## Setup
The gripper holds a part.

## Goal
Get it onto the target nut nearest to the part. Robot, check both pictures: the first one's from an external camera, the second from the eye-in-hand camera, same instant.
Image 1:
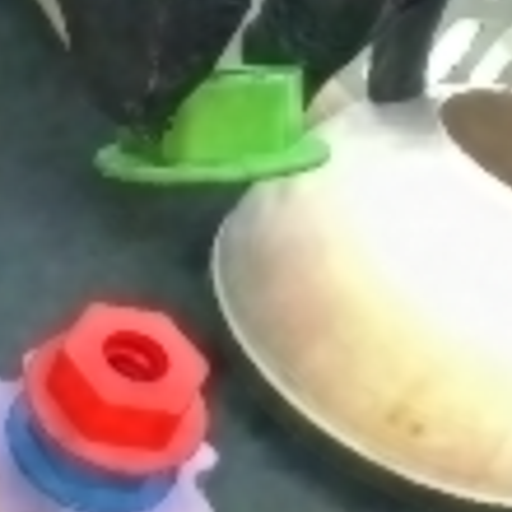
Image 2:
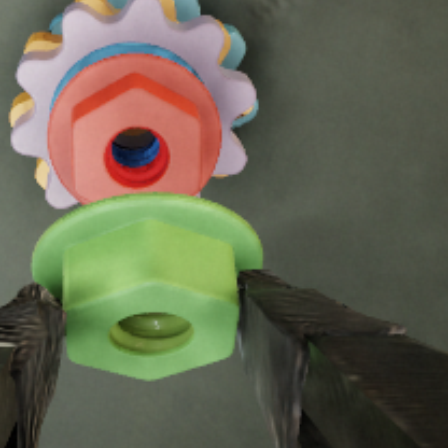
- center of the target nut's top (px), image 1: (137, 354)
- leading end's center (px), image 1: (210, 164)
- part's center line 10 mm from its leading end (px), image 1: (210, 95)
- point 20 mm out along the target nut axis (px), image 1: (175, 267)
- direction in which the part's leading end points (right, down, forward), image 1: [0.06, 0.94, 0.35]
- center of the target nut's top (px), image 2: (136, 158)
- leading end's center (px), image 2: (146, 258)
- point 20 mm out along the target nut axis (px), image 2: (141, 199)
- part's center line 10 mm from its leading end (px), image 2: (150, 316)
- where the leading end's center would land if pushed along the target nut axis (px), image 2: (136, 167)
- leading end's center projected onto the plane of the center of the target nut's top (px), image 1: (131, 347)
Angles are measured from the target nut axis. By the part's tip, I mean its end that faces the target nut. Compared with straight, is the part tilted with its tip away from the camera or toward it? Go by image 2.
It's tilted with its tip toward the camera.
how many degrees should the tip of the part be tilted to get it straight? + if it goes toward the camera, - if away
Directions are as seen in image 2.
-30°
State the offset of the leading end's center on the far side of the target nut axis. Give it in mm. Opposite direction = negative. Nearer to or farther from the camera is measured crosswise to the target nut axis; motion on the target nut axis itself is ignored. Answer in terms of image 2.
1.8
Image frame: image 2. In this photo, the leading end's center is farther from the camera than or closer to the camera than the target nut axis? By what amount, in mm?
farther, 1.8 mm
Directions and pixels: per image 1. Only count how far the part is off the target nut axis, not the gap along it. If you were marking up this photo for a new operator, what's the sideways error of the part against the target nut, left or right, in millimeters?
Left, 1.4 mm
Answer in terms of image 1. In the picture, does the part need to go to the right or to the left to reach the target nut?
It needs to go to the right.
